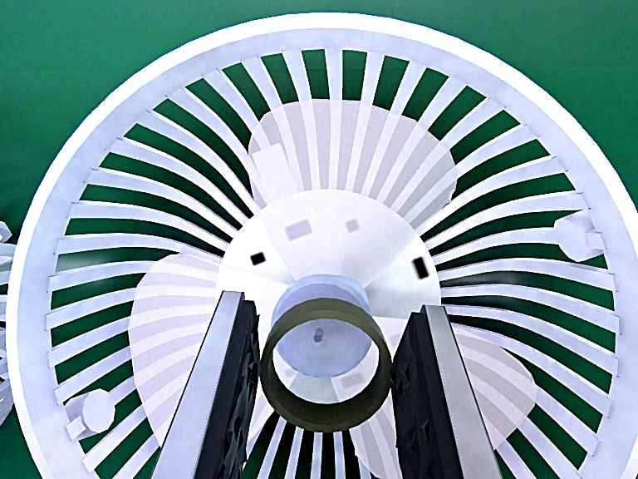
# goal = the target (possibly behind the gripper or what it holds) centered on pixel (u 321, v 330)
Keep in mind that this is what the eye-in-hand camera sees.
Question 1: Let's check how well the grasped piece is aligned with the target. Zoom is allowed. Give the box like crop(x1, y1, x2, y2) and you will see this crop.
crop(230, 230, 430, 430)
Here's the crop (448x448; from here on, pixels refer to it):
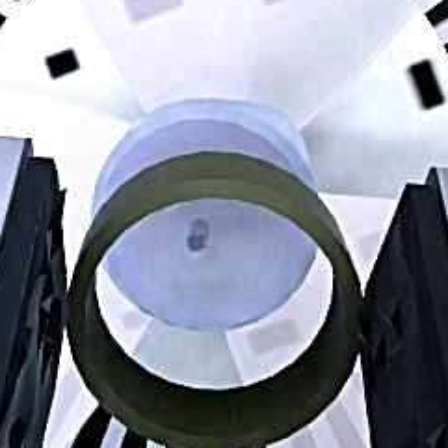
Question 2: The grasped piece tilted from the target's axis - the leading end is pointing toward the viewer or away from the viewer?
Toward
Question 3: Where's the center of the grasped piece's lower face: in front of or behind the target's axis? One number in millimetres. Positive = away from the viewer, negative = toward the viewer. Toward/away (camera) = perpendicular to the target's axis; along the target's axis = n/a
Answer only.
-1
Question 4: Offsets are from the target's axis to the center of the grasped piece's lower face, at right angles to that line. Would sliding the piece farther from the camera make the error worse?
No
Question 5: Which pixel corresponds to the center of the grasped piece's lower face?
x=214, y=282
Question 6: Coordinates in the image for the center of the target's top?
x=204, y=223
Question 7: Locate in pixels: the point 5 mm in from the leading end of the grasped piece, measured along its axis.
x=214, y=307
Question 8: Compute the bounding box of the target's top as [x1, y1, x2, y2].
[95, 111, 316, 333]
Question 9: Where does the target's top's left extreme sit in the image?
x=94, y=203
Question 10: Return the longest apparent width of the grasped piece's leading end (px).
274
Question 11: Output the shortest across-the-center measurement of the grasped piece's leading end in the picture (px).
252
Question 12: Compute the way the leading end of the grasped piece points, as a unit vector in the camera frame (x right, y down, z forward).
[0.01, -0.18, 0.98]
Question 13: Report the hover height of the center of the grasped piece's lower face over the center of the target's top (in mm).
20
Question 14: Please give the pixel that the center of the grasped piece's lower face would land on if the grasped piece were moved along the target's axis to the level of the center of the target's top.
x=222, y=221
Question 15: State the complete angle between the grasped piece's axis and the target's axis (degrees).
7
